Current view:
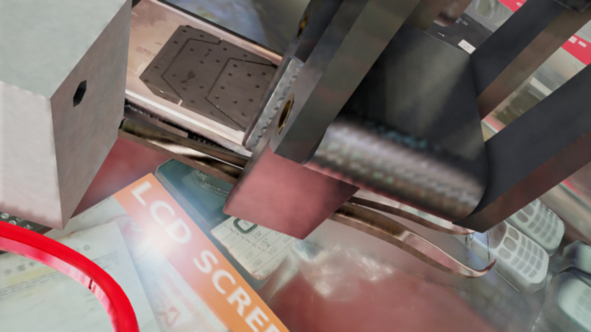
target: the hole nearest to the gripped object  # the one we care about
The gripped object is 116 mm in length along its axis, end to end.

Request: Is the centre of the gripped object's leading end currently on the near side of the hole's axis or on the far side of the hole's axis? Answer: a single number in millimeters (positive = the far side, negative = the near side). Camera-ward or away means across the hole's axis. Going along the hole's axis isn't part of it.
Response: -2.4

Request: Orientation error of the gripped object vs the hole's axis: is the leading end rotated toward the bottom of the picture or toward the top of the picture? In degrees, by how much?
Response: 0°

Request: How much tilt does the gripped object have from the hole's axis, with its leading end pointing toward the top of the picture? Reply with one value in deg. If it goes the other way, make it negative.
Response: 0

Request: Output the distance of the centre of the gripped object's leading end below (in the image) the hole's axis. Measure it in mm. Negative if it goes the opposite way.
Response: +4.7

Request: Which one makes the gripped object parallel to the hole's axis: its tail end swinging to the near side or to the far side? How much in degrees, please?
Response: 1° to the near side
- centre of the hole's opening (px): (79, 93)
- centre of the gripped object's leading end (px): (120, 126)
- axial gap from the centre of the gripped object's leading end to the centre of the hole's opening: 13.4 mm
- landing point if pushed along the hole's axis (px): (70, 108)
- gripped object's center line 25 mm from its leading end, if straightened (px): (210, 158)
